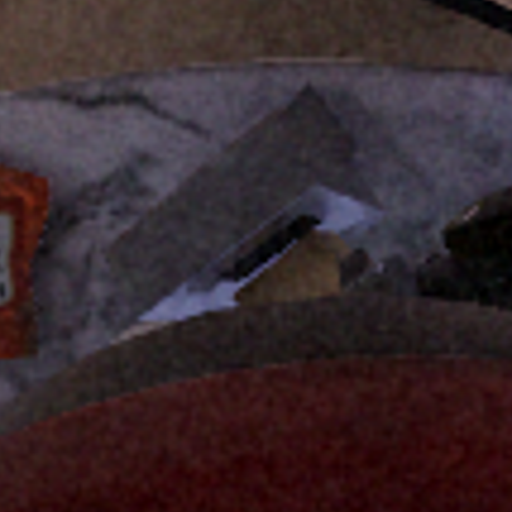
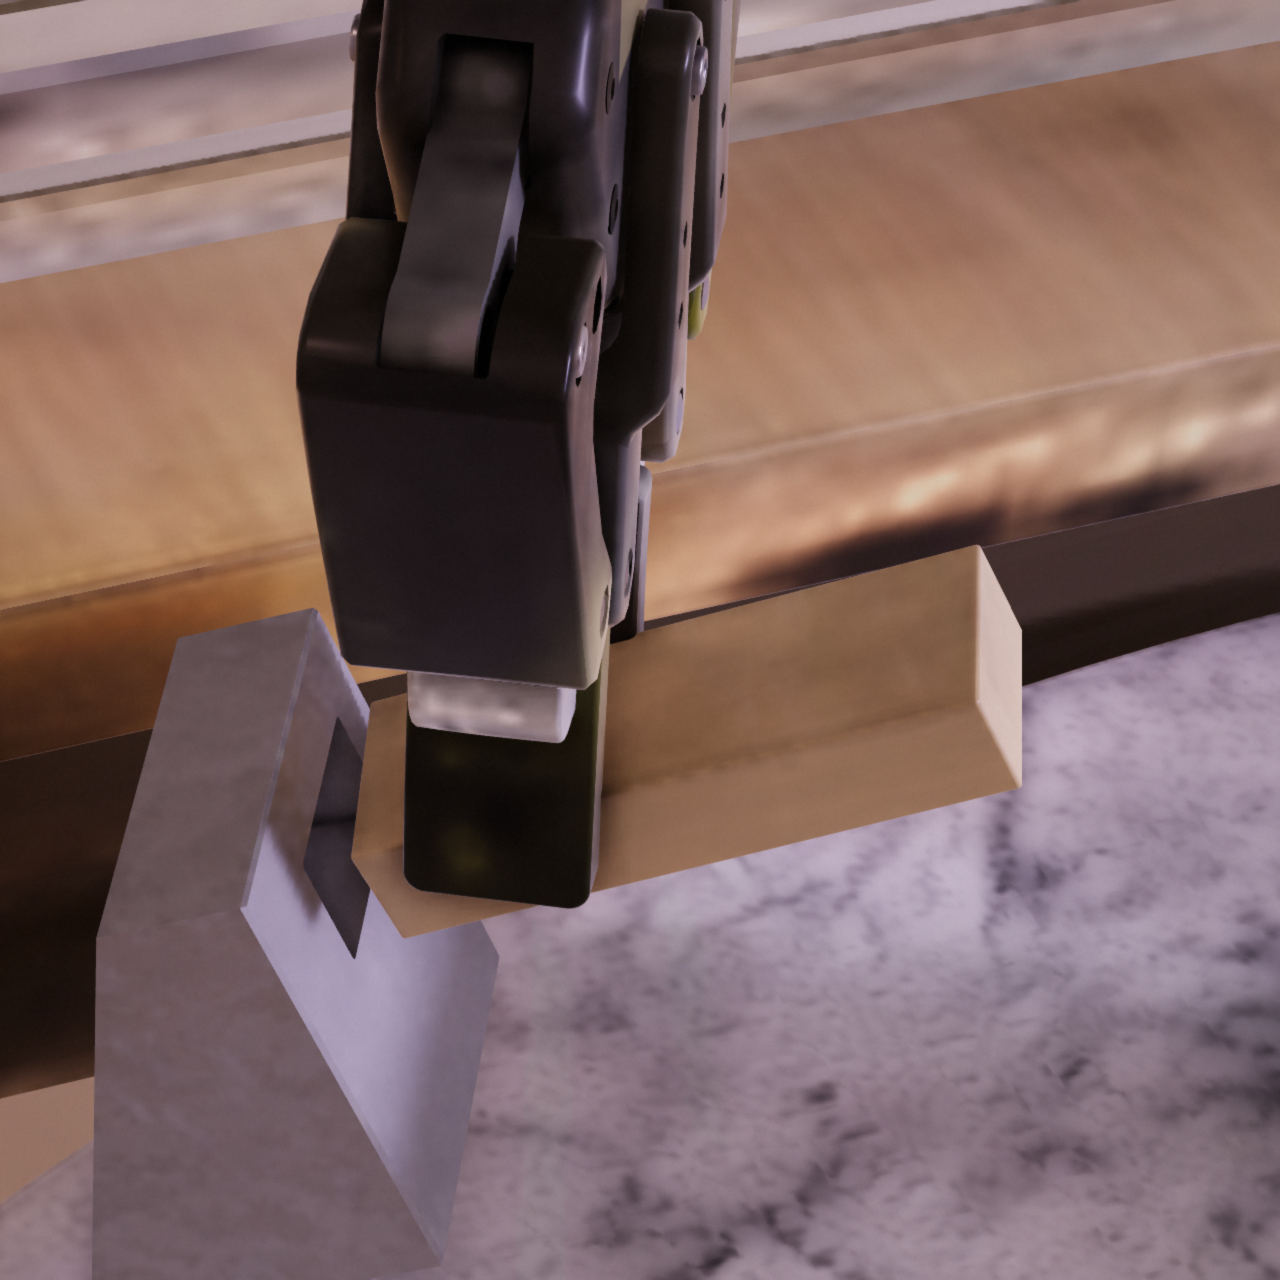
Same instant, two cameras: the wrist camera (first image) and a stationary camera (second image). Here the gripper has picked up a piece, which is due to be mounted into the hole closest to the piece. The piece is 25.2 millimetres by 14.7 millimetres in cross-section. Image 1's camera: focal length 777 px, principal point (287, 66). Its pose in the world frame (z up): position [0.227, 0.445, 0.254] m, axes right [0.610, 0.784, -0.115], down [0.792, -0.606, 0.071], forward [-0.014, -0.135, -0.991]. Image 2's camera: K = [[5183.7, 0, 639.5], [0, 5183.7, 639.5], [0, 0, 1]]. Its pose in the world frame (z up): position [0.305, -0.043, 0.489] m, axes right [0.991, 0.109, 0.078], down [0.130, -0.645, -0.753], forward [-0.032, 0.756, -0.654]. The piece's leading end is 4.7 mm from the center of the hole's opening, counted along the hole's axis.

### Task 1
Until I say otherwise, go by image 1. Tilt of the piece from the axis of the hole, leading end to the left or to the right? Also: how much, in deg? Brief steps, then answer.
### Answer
Leading end at (285, 262)
10 mm back along its center line: (308, 300)
If it were straight, that would be at (307, 300)
The difference has a component of 0.8 px to the right
At about 4.48 px/mm, that's 0.8 / 4.48 = 0.2 mm
Its rear end leans asin(0.2 / 10) = 1° that way, so its leading end points to the left
Final answer: 1 degree left
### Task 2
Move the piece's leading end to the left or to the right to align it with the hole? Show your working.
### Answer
Leading end at (285, 262), hole at (269, 249)
Gap along the axis ≈ 4.7 mm
Pushed straight in, it lands at (275, 245)
Its miss has a component of 7.0 px to the right
Scale that way ≈ 4.32 px/mm
Offset = 7.0 / 4.32 = 1.6 mm
Final answer: Left
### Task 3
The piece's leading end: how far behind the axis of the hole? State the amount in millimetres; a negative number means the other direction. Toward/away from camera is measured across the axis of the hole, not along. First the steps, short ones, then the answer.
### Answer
Image 1: leading end at (285, 262), hole at (269, 249)
Image 2: leading end at (385, 820), hole at (346, 837)
Let g be the gap along the axis, d the offset away from image 1's camera, and s the offset to the right in image 1
s ≈ 1.6 mm
In image 1 it looks 4.4 mm out along the axis: 0.96 g + 0.26 d = 4.4
In image 2 it looks -1.0 mm across the axis (down is positive): 0.93 d - 0.37 s = -1.0
Solving: g = 4.7 mm, d = -0.4 mm
Final answer: -0.4
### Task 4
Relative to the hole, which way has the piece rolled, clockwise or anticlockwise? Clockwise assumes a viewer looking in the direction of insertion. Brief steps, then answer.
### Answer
Across its leading end, its midline runs from (245, 295) to (326, 229)
Matched to the hole, that would run from (243, 295) to (328, 229)
So it's rolled about 5° anticlockwise
Final answer: Anticlockwise
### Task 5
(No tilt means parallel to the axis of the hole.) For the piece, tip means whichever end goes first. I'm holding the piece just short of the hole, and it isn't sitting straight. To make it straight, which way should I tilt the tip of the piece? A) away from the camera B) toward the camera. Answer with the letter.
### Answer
B
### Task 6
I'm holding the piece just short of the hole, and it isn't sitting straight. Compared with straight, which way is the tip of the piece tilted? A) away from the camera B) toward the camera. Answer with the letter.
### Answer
A
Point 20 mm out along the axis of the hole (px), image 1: (314, 326)
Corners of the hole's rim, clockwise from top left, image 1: (212, 280), (302, 213), (324, 220), (240, 282)
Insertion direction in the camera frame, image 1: [-0.50, -0.75, 0.43]
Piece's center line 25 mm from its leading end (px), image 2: (584, 769)
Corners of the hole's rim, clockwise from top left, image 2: (337, 714), (387, 809), (354, 961), (302, 865)
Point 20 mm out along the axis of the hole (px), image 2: (505, 803)
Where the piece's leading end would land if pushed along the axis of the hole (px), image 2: (348, 828)
